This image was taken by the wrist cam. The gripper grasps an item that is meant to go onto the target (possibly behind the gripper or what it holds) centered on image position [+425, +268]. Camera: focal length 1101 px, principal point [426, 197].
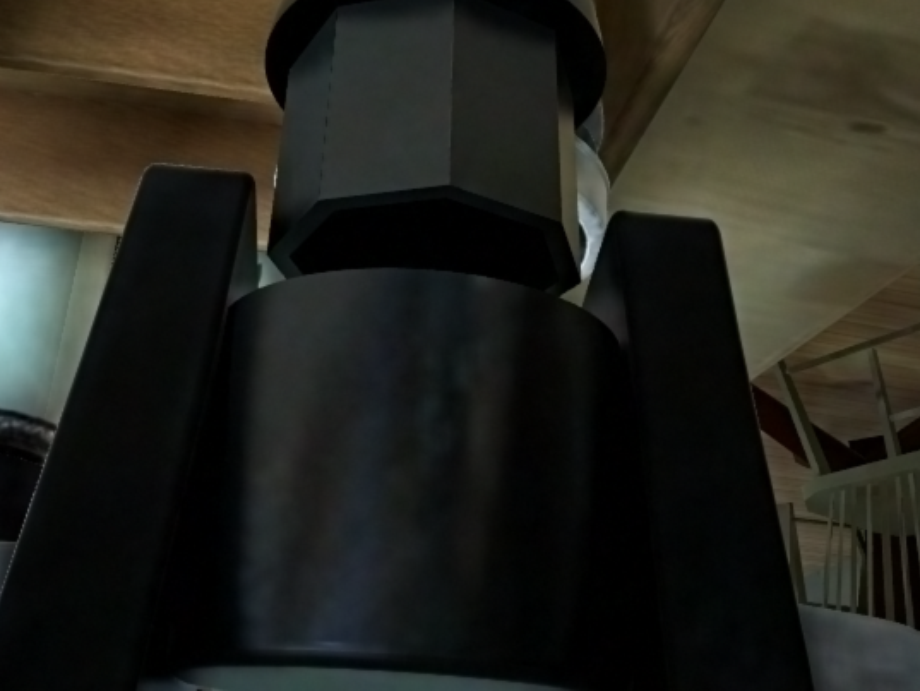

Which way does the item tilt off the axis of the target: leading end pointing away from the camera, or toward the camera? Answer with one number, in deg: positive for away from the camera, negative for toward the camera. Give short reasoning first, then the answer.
Leading end at [418, 352]
10 mm back along its center line: [408, 508]
If it were straight, that would be at [411, 506]
The difference has a component of 2.8 px away from the camera
At about 4.75 px/mm, that's 2.8 / 4.75 = 0.6 mm
Its rear end leans asin(0.6 / 10) = 3° that way, so its leading end points toward the camera
Final answer: -3
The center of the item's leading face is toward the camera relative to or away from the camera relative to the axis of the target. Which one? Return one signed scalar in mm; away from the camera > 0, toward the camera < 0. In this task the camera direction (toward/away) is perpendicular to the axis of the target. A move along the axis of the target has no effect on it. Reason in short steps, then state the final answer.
Leading end at [418, 352], target at [425, 268]
Gap along the axis ≈ 6.5 mm
Pushed straight on, it lands at [421, 264]
Its miss has a component of 3.9 px toward the camera
Scale that way ≈ 6.94 px/mm
Offset = 3.9 / 6.94 = 0.6 mm
Final answer: -0.6
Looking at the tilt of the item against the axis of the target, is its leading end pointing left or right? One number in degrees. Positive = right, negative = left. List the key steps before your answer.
Leading end at [418, 352]
10 mm back along its center line: [408, 508]
If it were straight, that would be at [411, 506]
The difference has a component of 3.6 px left
At about 16.59 px/mm, that's 3.6 / 16.59 = 0.2 mm
Its rear end leans asin(0.2 / 10) = 1° that way, so its leading end points right
Final answer: 1
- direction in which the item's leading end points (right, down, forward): [0.06, -0.88, 0.47]
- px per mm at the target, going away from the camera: 6.9
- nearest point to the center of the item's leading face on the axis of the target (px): [422, 356]
